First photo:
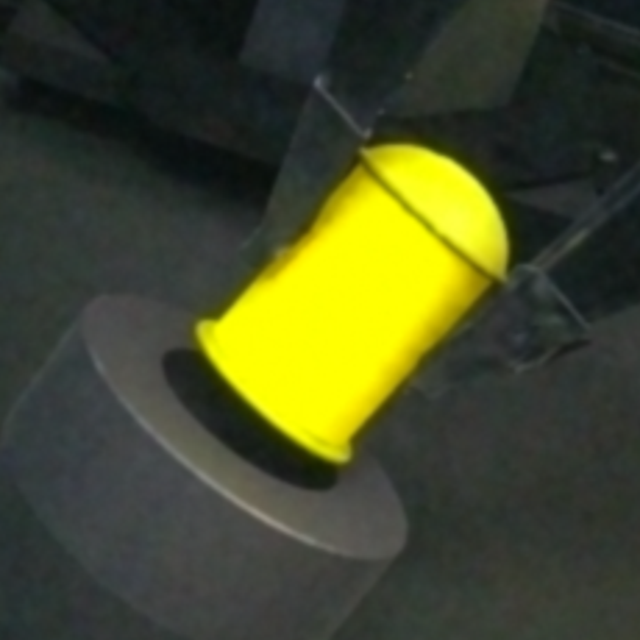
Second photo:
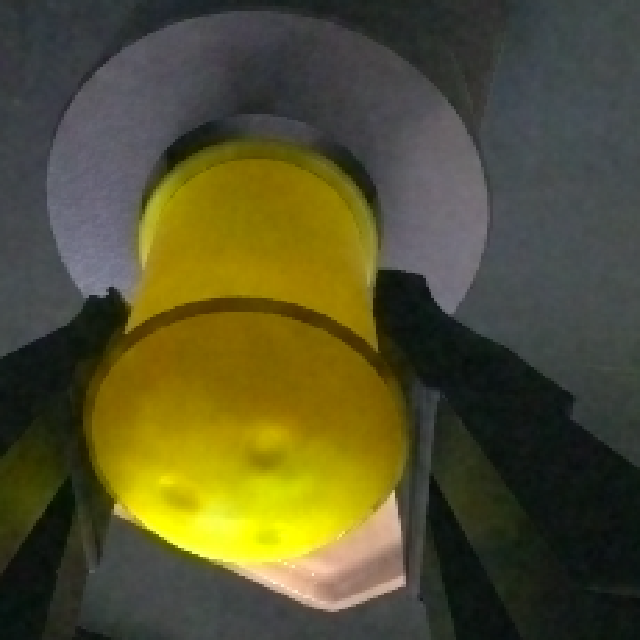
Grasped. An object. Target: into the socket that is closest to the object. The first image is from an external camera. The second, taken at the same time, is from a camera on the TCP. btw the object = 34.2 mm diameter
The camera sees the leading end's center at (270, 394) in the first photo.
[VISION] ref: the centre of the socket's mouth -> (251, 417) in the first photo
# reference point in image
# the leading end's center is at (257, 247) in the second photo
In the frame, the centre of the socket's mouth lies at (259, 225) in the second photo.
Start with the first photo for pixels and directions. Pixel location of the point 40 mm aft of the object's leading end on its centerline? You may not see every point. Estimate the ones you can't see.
(429, 218)
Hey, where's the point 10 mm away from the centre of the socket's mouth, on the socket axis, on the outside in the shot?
(285, 372)
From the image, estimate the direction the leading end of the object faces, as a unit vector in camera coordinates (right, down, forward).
[-0.67, 0.74, 0.09]
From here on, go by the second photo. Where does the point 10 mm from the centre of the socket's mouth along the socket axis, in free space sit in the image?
(252, 263)
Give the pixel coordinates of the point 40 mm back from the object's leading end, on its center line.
(245, 432)
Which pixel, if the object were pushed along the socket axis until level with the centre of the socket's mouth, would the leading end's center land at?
(261, 227)
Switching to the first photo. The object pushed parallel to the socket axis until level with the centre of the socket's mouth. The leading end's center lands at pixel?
(251, 419)
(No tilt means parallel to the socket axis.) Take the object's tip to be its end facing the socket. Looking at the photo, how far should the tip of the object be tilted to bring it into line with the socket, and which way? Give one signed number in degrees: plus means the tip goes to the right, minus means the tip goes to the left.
4.5°
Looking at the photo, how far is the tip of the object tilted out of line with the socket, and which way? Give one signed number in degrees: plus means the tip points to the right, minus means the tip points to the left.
-4.5°
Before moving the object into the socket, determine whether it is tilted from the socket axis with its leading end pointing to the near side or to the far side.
Near side
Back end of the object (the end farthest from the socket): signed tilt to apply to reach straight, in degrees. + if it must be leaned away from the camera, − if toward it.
-5.6°
